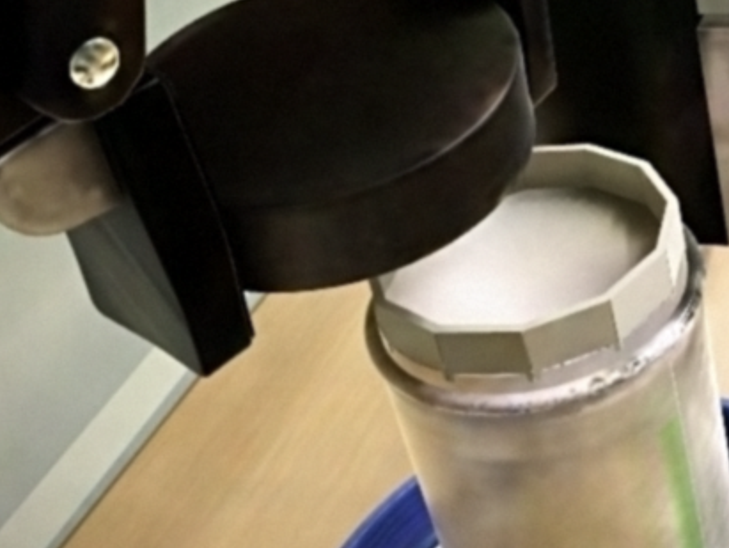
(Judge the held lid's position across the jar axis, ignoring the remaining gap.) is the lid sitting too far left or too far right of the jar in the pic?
too far left
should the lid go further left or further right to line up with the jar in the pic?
further right
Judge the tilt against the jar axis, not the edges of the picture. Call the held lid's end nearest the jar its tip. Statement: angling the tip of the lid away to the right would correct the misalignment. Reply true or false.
true
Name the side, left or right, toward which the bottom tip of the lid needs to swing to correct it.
right
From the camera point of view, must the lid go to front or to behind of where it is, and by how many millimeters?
To behind, 2.2 mm
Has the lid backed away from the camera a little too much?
No
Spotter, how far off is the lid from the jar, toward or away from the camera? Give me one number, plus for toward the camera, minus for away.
+2.2 mm
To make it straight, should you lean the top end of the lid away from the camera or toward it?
away
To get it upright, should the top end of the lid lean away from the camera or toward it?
away
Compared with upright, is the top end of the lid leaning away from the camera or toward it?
toward
